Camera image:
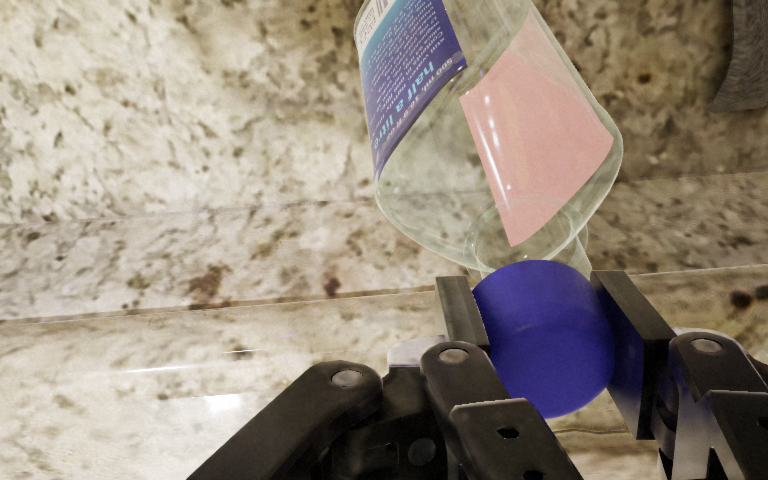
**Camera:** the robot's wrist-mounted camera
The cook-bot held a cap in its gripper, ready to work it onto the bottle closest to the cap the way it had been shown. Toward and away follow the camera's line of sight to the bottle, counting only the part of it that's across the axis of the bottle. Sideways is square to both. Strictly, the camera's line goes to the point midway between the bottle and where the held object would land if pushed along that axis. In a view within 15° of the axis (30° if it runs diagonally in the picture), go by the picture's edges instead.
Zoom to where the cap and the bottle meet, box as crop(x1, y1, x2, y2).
crop(380, 180, 660, 460)
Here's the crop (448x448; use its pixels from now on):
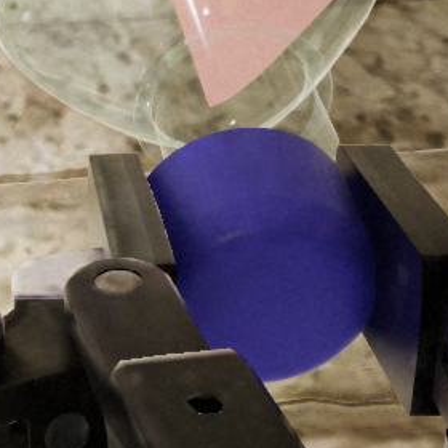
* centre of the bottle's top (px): [255, 167]
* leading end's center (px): [239, 217]
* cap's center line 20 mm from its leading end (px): [268, 312]
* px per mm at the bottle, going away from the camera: 4.8
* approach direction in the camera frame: [-0.09, -0.63, 0.77]
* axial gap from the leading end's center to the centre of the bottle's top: 9 mm
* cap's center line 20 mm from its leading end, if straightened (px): [276, 326]
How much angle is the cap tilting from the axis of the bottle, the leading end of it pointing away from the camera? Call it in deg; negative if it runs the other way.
8
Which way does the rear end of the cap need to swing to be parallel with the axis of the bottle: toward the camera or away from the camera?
away
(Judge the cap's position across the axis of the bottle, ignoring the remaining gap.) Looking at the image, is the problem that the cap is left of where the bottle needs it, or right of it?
It's left of it.
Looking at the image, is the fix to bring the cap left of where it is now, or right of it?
The fix is to bring it right.
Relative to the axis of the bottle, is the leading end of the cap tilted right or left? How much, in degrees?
right, 1°
